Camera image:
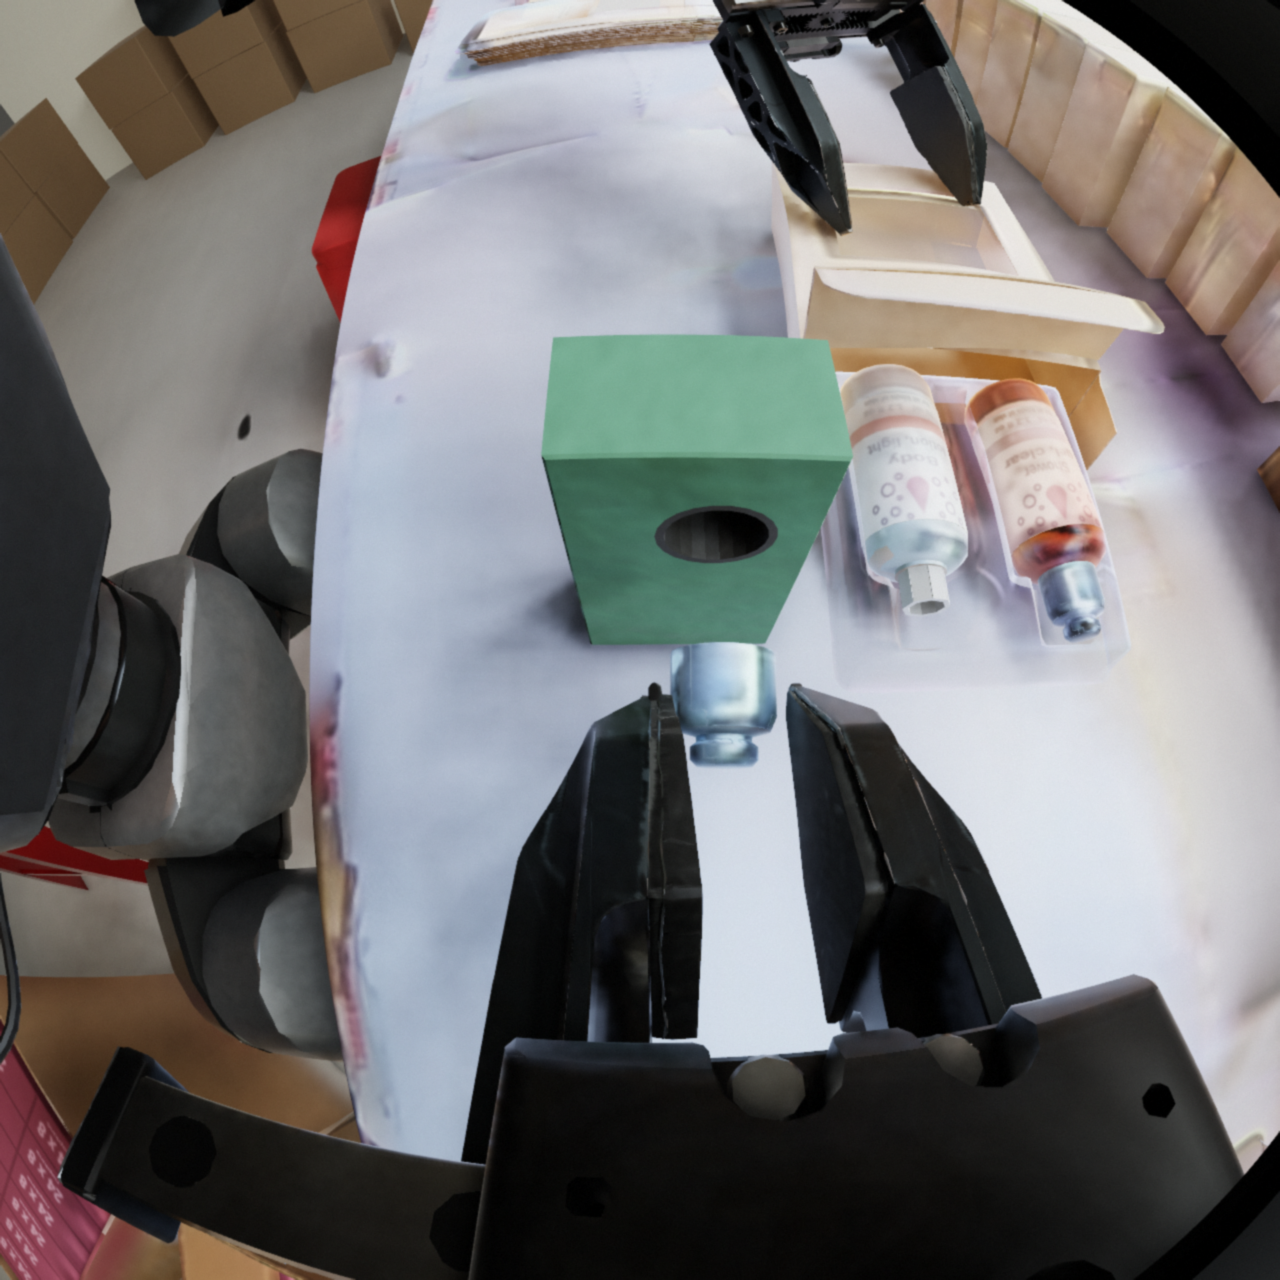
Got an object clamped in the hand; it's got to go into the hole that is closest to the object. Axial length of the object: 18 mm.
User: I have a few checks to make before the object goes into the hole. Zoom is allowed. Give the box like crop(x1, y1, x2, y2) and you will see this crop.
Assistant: crop(410, 390, 890, 870)
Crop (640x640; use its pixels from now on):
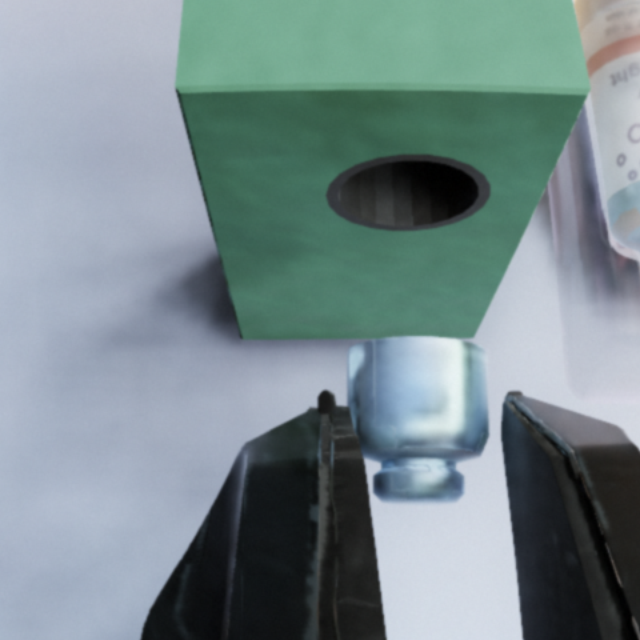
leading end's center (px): [417, 352]
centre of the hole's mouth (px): [408, 195]
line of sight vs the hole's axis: 62°
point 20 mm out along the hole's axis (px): [415, 336]
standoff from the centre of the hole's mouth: 23 mm
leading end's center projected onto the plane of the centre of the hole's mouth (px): [408, 189]
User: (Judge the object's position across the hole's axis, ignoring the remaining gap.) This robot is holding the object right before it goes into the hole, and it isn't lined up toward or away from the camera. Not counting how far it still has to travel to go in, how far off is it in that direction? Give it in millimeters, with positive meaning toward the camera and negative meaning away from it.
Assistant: +2 mm
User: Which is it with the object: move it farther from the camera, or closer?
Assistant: Move it farther from the camera, 2 mm.
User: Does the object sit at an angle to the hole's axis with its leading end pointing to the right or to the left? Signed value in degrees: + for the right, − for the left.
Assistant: +1
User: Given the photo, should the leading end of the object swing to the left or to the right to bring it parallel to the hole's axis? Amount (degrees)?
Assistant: left, 1°
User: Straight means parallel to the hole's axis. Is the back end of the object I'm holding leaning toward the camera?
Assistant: No.
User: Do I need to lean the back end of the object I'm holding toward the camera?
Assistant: Yes.
